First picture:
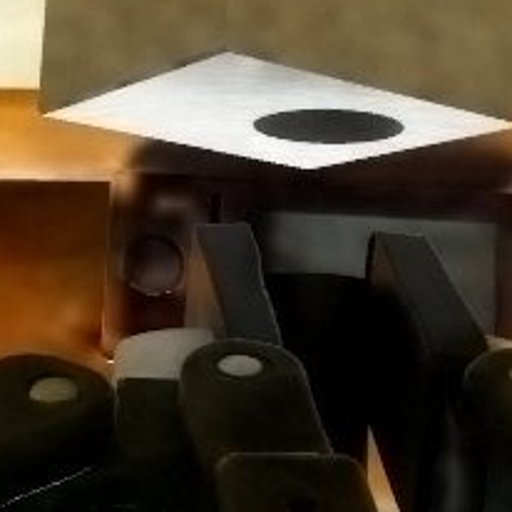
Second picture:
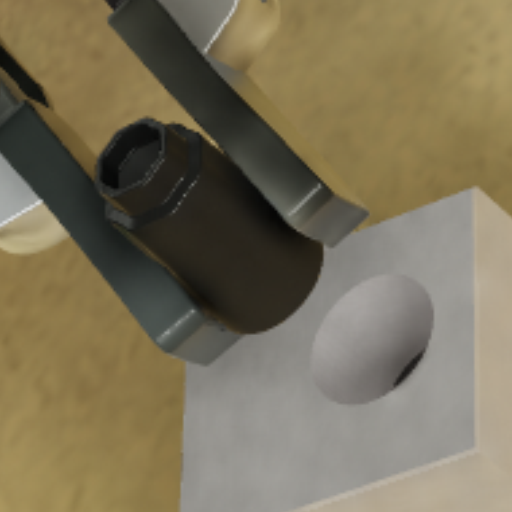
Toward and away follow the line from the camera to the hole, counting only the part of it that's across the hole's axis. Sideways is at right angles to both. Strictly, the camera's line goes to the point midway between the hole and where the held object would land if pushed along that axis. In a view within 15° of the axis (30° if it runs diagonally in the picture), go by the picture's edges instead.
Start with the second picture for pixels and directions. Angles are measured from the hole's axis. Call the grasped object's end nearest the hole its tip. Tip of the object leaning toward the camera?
Yes
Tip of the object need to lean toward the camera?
No
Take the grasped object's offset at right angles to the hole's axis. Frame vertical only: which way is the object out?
Toward the bottom
